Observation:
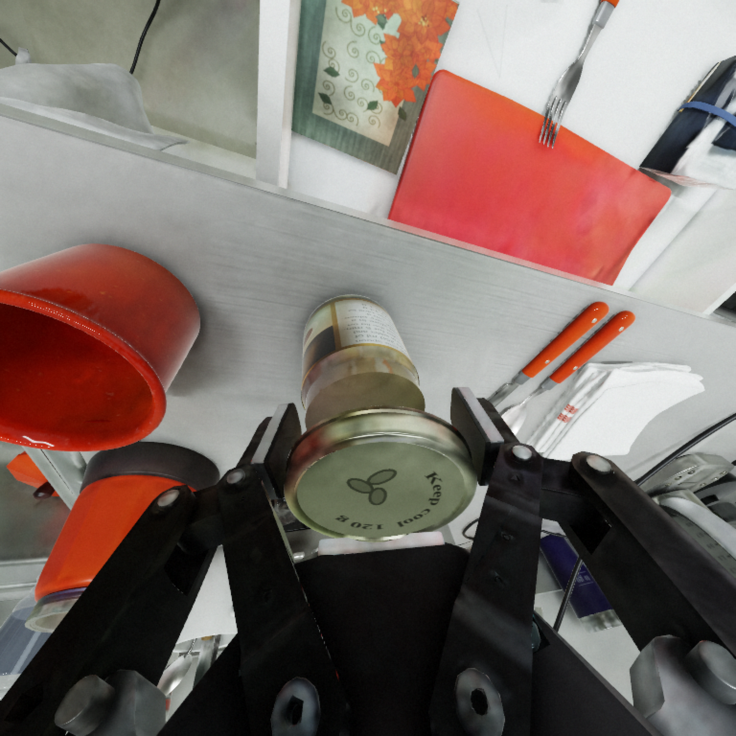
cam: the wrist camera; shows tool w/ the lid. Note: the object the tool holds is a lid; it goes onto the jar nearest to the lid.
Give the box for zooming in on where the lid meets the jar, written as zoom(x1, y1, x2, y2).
zoom(290, 210, 630, 550)
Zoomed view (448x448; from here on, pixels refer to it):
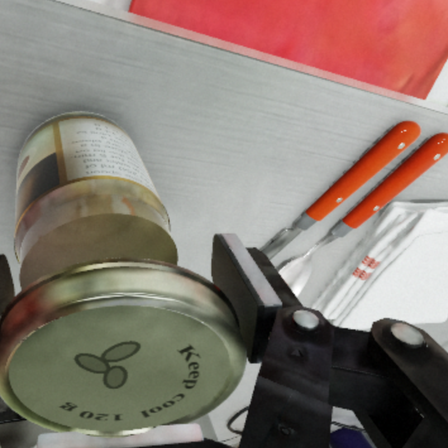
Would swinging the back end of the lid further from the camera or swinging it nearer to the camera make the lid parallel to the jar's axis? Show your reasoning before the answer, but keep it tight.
If it were straight, the lid would be seen about 62° from end-on
It's seen about 55° from end-on
Its back end leans 62 - 55 = 7° nearer to the camera, so its leading end points further from the camera
So: further
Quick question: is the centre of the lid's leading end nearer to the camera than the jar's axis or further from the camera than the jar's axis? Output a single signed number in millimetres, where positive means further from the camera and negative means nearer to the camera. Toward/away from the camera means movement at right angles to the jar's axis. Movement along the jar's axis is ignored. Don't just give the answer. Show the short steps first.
Leading end at (117, 346), jar at (101, 274)
Gap along the axis ≈ 39.3 mm
Pushed straight on, it lands at (98, 256)
Its miss has a component of 19.0 px nearer to the camera
Scale that way ≈ 1.61 px/mm
Offset = 19.0 / 1.61 = 11.8 mm
So: -11.8
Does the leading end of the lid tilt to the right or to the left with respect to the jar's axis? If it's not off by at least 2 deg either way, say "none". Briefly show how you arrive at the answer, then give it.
Leading end at (117, 346)
10 mm back along its center line: (119, 376)
If it were straight, that would be at (123, 378)
The difference has a component of 4.0 px to the left
At about 3.43 px/mm, that's 4.0 / 3.43 = 1.2 mm
Its back end leans asin(1.2 / 10) = 7° that way, so its leading end points to the right
So: right
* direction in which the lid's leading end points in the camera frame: [-0.03, -0.55, 0.83]
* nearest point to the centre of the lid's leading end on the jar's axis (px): (119, 364)
